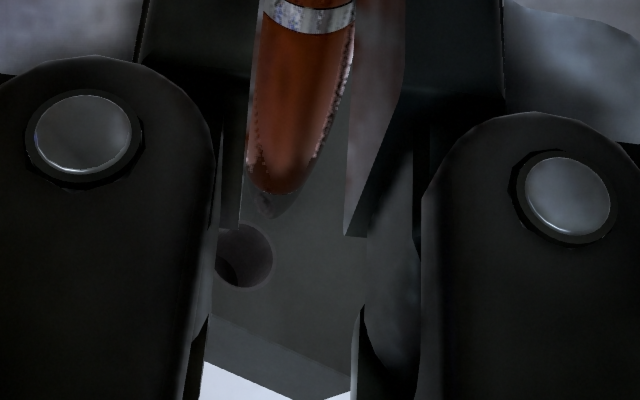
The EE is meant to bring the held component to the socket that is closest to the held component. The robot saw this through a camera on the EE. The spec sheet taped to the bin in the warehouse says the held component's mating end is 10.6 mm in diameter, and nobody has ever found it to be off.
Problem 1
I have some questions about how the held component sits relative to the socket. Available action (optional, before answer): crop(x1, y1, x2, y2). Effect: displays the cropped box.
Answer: crop(90, 10, 440, 360)
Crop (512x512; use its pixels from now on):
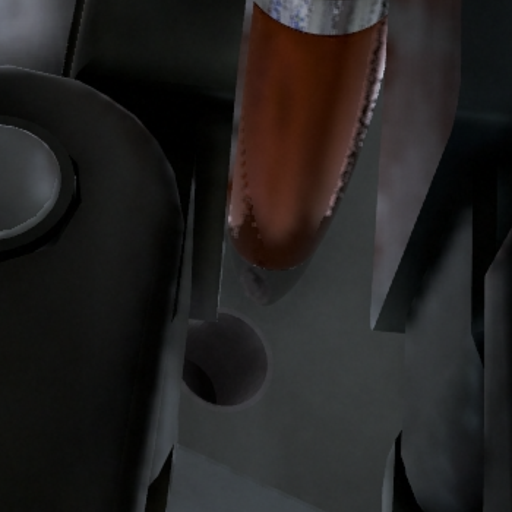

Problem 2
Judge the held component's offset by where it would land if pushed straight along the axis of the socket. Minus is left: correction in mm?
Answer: -1.3 mm

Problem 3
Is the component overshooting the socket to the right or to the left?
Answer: right

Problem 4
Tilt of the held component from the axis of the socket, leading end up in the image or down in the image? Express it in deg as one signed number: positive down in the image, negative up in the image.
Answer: 3

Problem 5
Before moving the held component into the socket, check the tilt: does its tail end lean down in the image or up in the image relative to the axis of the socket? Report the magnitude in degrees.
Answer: Up, 3°

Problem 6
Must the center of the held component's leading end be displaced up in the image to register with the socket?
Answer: No

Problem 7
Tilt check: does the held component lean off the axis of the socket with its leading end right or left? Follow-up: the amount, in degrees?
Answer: Right, 19°

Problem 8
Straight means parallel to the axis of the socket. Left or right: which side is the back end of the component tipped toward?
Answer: Left

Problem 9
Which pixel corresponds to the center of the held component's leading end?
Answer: (262, 292)

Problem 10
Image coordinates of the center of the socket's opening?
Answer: (222, 358)

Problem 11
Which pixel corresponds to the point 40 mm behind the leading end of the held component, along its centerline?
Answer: (304, 81)

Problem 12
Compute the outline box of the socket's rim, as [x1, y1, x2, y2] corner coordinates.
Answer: [176, 312, 267, 406]

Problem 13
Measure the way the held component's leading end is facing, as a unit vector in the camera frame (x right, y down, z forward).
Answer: [-0.15, 0.46, 0.88]

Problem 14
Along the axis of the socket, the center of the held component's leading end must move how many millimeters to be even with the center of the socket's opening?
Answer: 8.6 mm

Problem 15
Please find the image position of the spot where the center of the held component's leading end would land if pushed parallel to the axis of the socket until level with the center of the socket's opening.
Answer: (234, 318)
